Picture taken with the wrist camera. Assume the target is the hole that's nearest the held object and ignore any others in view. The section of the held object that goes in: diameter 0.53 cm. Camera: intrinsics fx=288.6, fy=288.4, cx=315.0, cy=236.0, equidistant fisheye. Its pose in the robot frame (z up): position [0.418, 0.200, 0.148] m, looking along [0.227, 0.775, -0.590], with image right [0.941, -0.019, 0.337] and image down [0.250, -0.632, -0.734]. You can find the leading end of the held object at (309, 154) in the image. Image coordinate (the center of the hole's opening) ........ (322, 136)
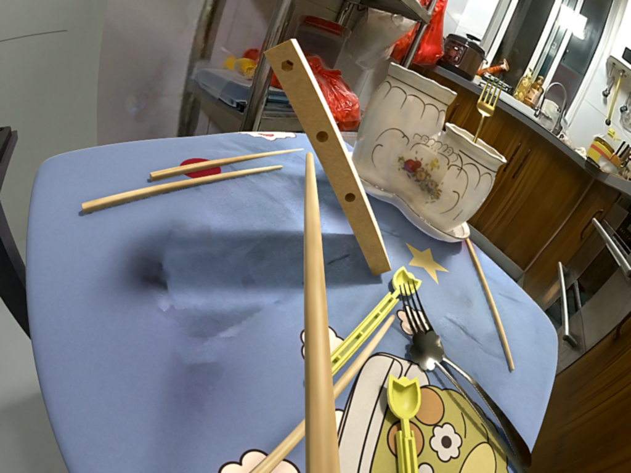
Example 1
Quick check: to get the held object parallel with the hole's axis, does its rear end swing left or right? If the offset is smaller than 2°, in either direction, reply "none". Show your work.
Leading end at (309, 154)
50 mm back along its center line: (311, 205)
If it were straight, that would be at (309, 204)
The difference has a component of 1.8 px right
At about 2.56 px/mm, that's 1.8 / 2.56 = 0.7 mm
Its rear end leans asin(0.7 / 50) = 1° that way, so its leading end points left
Answer: none

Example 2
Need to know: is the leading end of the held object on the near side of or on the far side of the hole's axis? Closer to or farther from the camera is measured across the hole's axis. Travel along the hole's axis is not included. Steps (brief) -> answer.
Leading end at (309, 154), hole at (322, 136)
Gap along the axis ≈ 16.1 mm
Pushed straight in, it lands at (309, 144)
Its miss has a component of 6.7 px to the far side
Scale that way ≈ 1.58 px/mm
Offset = 6.7 / 1.58 = 4.2 mm
Answer: Far side

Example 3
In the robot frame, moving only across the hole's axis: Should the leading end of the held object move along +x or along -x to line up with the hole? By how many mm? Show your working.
Move right ≈ 7.7 mm, along [0.92, 0.00, 0.39]
Move to the far side ≈ -4.2 mm, along [0.39, 0.00, -0.92]
x: 7.7 × 0.92 + -4.2 × 0.39 = 5.4 mm
Answer: +x, 5.4 mm

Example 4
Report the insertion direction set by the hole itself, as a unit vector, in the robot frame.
[0.00, 1.00, 0.00]

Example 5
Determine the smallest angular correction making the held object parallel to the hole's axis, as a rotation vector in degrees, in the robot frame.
[0, 0, -1]

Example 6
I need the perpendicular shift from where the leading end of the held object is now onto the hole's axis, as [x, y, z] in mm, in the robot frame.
[5.5, 0.0, 6.9]
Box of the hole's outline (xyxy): [316, 131, 328, 142]
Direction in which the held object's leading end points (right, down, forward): [-0.03, -0.64, 0.77]
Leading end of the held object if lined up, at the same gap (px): (323, 146)
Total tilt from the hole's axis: 1°
